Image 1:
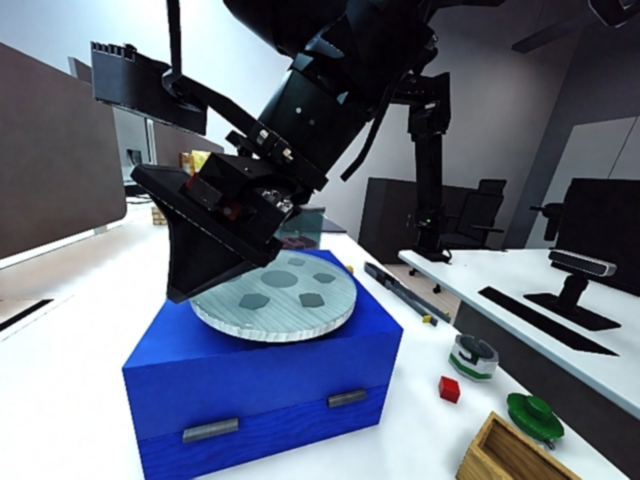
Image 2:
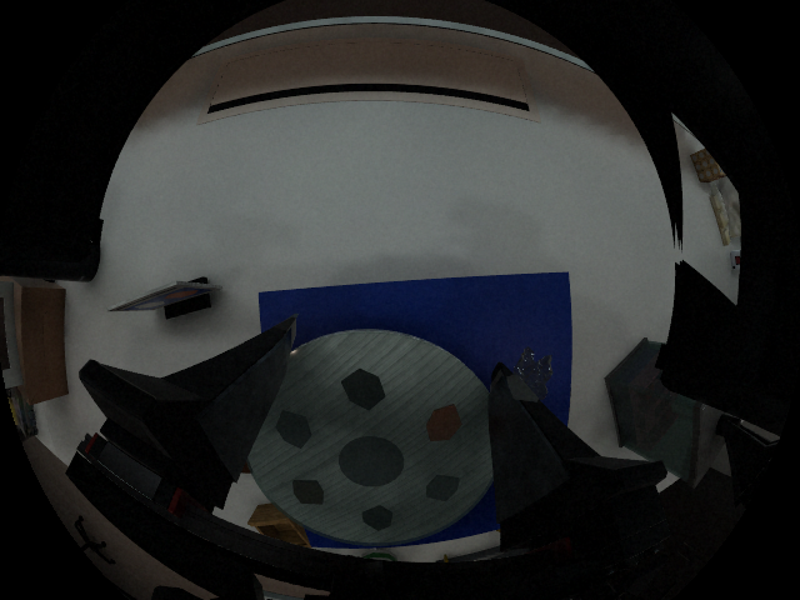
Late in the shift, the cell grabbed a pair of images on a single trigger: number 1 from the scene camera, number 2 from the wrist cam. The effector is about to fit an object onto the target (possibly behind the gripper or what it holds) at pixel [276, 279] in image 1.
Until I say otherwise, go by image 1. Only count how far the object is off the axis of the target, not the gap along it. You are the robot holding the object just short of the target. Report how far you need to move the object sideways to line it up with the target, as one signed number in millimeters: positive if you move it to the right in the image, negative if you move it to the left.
-2 mm
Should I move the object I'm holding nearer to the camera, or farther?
I should move it farther.
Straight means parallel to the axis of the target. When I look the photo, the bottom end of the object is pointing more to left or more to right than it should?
left
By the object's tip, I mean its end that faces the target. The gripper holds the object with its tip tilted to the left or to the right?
The tip is tilted to the left.
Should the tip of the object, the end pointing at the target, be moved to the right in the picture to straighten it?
Yes
